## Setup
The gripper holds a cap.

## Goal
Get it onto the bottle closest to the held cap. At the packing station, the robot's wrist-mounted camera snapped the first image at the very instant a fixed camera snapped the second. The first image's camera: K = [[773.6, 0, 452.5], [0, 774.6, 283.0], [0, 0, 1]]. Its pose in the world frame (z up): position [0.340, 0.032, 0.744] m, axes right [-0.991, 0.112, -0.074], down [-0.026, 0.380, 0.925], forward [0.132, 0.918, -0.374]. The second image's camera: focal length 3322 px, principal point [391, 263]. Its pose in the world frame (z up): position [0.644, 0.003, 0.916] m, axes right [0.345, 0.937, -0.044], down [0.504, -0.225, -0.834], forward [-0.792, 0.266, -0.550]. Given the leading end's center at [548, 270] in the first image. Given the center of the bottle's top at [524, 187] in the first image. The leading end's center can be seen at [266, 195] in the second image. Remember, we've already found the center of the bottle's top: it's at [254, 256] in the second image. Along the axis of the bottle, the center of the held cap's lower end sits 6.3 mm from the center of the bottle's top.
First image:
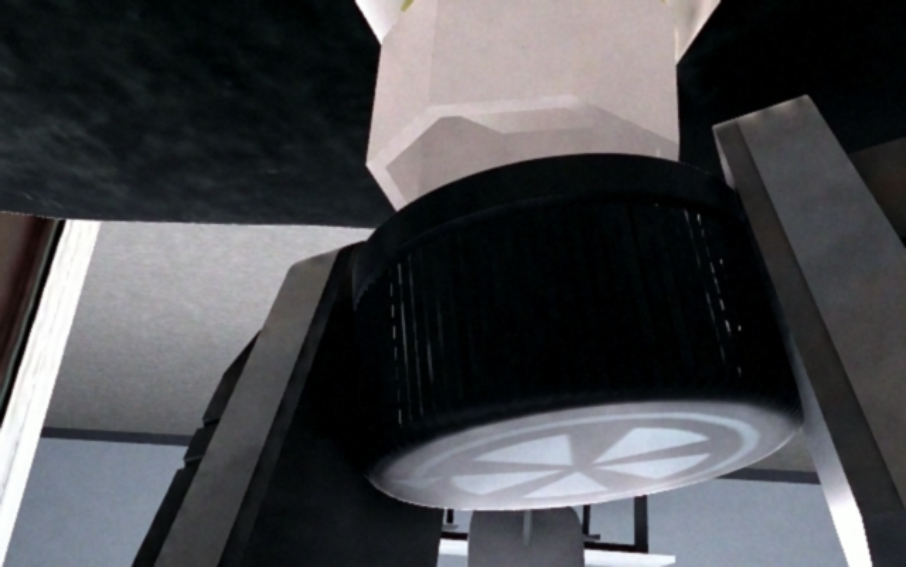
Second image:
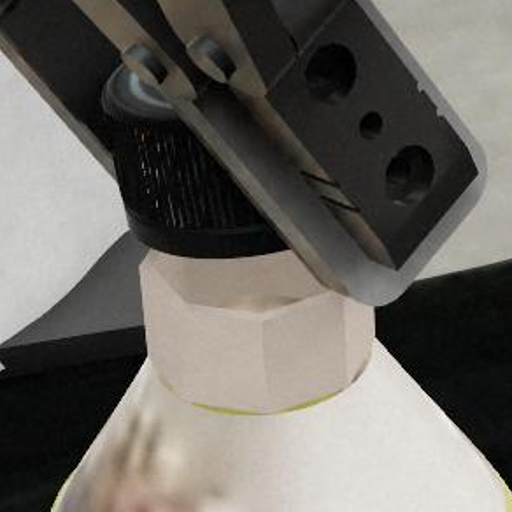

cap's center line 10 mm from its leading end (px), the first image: [566, 386]
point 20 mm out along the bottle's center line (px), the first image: [513, 431]
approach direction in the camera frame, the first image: [0.07, -0.92, 0.37]
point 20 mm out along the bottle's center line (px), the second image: [242, 102]
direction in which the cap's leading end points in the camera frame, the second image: [0.17, 0.89, 0.43]
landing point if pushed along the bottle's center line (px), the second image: [270, 242]
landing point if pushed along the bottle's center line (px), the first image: [550, 202]
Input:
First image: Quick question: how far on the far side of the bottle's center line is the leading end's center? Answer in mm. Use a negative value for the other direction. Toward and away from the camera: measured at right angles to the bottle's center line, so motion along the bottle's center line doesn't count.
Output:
+2.4
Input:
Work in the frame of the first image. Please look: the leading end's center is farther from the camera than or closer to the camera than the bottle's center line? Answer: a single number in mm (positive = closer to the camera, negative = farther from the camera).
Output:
-2.4
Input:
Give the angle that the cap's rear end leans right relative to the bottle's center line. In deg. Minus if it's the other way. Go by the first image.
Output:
+10
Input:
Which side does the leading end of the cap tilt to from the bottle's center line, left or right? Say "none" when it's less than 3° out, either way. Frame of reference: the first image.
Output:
left
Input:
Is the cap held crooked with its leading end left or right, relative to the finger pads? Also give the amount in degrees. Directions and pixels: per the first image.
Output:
0°
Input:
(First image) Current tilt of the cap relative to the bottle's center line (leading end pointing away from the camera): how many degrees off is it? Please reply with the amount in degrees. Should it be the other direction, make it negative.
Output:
+5
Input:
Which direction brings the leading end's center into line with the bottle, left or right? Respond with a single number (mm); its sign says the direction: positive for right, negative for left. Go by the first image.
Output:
-2.1
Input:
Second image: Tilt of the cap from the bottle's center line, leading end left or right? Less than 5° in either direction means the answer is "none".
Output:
right
